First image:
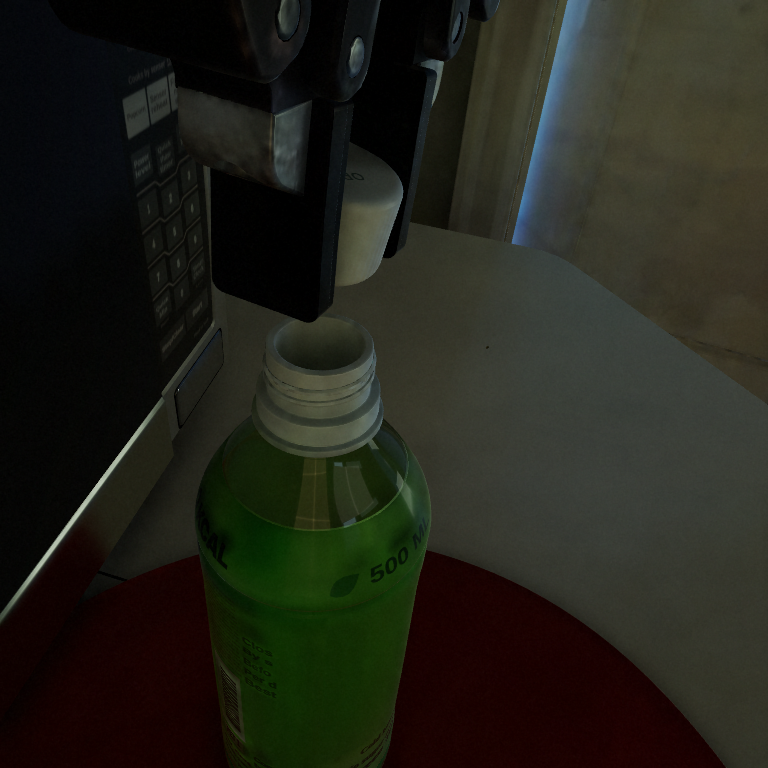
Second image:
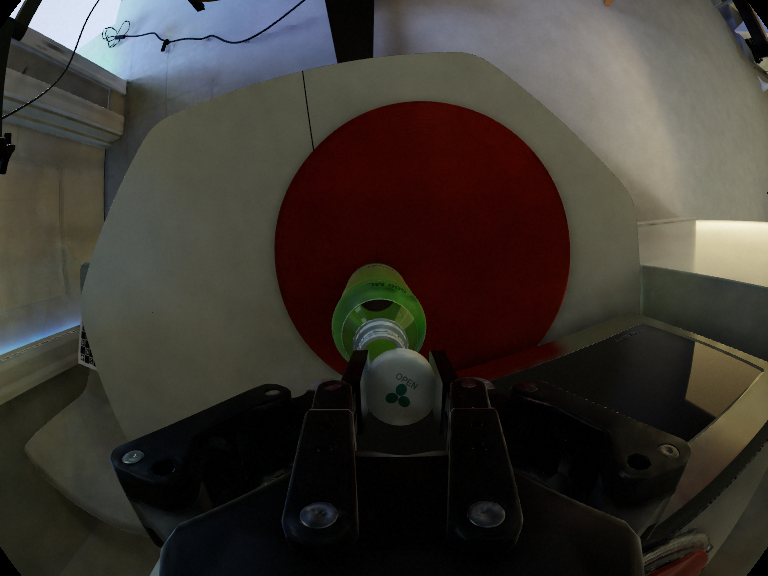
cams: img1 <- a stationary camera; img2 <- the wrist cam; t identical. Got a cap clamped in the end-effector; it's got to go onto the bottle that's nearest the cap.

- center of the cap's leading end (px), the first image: (305, 244)
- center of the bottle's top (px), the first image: (320, 341)
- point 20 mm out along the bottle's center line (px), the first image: (322, 265)
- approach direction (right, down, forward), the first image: [-0.08, 0.77, 0.63]
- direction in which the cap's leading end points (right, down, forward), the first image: [-0.30, 0.73, 0.62]
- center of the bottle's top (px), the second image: (381, 358)
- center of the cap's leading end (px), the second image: (400, 380)
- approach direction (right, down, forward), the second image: [-0.04, -0.16, 0.99]
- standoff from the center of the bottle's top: 28.2 mm
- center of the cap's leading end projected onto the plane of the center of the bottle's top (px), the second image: (395, 357)
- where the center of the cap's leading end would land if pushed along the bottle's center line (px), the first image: (304, 358)
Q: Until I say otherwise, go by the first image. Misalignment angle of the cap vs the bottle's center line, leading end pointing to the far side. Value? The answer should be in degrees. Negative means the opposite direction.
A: 2
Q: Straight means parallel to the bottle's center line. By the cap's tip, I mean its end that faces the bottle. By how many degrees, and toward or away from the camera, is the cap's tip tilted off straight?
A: 2 degrees, away from the camera.
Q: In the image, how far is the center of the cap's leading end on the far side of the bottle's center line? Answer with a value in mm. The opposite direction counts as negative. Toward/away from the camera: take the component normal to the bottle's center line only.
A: -6.3
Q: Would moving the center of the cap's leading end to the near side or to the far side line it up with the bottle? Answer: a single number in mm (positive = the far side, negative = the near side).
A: 6.3
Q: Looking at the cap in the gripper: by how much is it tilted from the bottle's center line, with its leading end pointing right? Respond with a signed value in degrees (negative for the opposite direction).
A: -13
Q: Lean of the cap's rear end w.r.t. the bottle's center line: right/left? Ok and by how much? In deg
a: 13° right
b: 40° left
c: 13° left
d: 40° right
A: a
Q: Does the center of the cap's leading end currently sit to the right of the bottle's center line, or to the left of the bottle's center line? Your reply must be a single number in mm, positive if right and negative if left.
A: -3.5
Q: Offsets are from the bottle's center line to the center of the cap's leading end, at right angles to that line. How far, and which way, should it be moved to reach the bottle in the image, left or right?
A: 3.5 mm right
